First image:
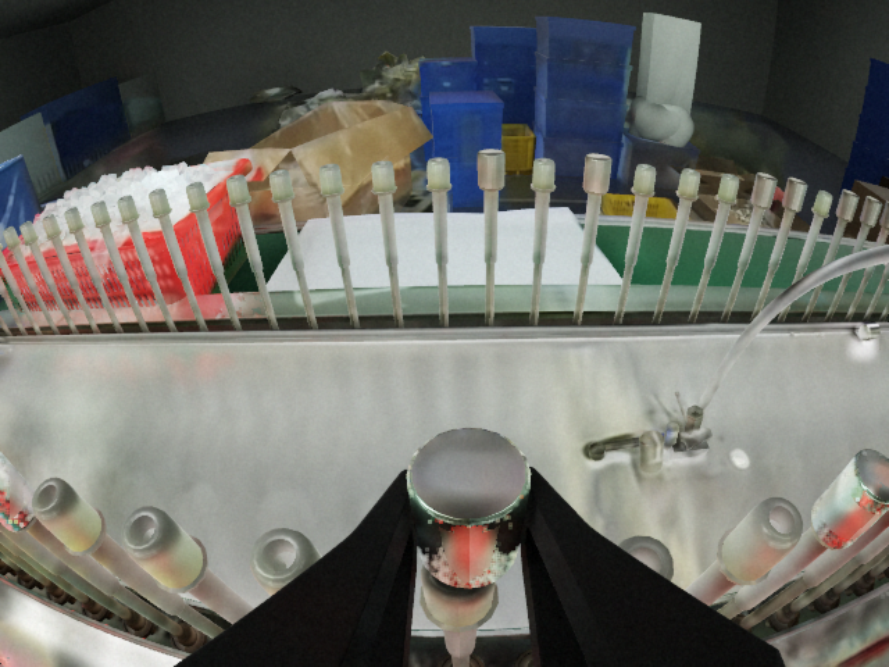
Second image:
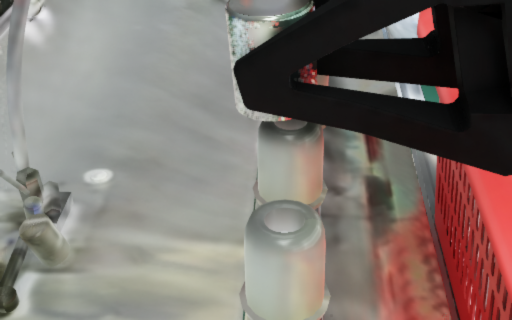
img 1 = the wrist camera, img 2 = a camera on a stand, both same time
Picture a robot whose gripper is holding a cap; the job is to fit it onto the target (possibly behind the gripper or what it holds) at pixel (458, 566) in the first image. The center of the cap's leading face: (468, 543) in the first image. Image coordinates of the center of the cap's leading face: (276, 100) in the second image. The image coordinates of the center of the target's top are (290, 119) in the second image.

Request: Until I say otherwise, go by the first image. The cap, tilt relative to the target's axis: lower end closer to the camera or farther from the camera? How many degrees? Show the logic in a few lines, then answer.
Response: If it were straight, the cap would be seen about 23° from end-on
It's seen about 28° from end-on
Its top leans 28 - 23 = 5° farther from the camera, so its lower end points closer to the camera
=> 5 degrees closer
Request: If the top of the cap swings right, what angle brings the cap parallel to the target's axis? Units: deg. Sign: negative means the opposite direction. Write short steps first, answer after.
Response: Lower end at (468, 543)
30 mm back along its center line: (468, 476)
If it were straight, that would be at (470, 485)
The difference has a component of 1.5 px left
At about 4.9 px/mm, that's 1.5 / 4.9 = 0.3 mm
Its top leans asin(0.3 / 30) = 1° that way, so its lower end points right
=> +1
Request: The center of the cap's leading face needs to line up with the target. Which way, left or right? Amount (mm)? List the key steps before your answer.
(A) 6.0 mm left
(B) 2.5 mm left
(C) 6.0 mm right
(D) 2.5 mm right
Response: Lower end at (468, 543), target at (458, 566)
Gap along the axis ≈ 5.2 mm
Pushed straight on, it lands at (468, 551)
Its miss has a component of 9.6 px right
Scale that way ≈ 3.8 px/mm
Offset = 9.6 / 3.8 = 2.5 mm
=> B
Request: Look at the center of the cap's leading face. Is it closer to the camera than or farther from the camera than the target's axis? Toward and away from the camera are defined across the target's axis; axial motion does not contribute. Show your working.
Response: The first image: lower end at (468, 543), target at (458, 566)
The second image: lower end at (276, 100), target at (290, 119)
Let g be the gap along the axis, d the offset away from the first image's camera, and s the offset to the right in the first image
s ≈ 2.5 mm
In the first image it looks 6.1 mm out along the axis: 0.35 g + 0.94 d - 0.03 s = 6.1
In the second image it looks 5.8 mm out along the axis: 0.87 g + 0.01 d + 0.49 s = 5.8
Solving: g = 5.2 mm, d = 4.6 mm
=> farther
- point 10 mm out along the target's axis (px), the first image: (458, 553)
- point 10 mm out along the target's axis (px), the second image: (291, 90)
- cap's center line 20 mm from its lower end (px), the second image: (272, 40)
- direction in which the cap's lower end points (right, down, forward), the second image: [0.08, 0.83, 0.55]
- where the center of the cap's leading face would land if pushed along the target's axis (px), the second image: (276, 115)
